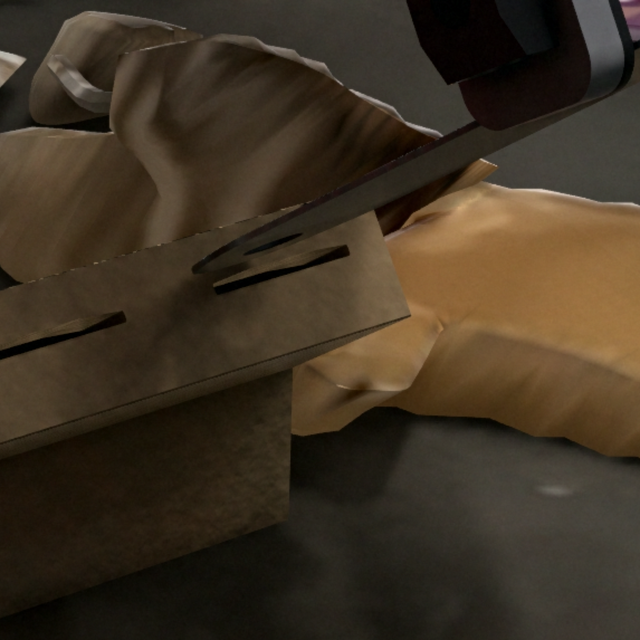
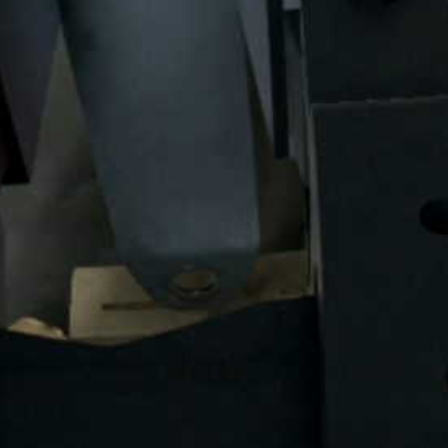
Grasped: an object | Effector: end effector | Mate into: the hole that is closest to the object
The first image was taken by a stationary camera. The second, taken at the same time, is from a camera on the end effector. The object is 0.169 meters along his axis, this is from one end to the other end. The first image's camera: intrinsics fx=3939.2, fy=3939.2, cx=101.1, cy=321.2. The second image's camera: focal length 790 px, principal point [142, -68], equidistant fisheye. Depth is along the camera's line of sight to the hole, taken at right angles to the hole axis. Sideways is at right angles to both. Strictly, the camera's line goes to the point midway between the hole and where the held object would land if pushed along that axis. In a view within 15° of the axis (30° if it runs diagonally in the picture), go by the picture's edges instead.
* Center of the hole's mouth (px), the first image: [281, 267]
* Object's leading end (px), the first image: [224, 264]
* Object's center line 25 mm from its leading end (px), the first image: [334, 210]
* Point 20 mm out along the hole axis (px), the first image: [364, 228]
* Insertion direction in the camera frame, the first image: [-0.49, 0.24, 0.84]
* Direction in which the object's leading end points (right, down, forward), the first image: [-0.53, 0.26, 0.81]
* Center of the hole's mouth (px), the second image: [155, 304]
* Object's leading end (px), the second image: [200, 309]
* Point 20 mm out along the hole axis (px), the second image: [147, 246]
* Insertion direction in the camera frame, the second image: [0.09, 0.88, 0.48]
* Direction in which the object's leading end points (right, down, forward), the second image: [0.14, 0.87, 0.48]
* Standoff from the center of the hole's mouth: 1 mm
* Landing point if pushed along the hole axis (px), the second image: [200, 311]
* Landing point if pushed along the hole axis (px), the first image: [221, 265]
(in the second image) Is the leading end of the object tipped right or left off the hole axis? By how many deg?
Right, 3°
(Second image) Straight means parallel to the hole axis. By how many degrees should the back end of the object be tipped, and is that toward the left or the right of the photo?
3°, toward the right.
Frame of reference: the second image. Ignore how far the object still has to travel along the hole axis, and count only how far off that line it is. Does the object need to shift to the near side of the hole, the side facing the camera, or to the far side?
far
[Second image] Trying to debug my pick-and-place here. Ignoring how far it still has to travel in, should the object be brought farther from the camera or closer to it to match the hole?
Farther
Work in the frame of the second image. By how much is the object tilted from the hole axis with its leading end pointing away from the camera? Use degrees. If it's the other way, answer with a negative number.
0
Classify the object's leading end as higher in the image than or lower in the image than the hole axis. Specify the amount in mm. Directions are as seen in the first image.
Higher, 4 mm
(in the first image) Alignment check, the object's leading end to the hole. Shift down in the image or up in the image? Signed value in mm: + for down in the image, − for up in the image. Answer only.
4
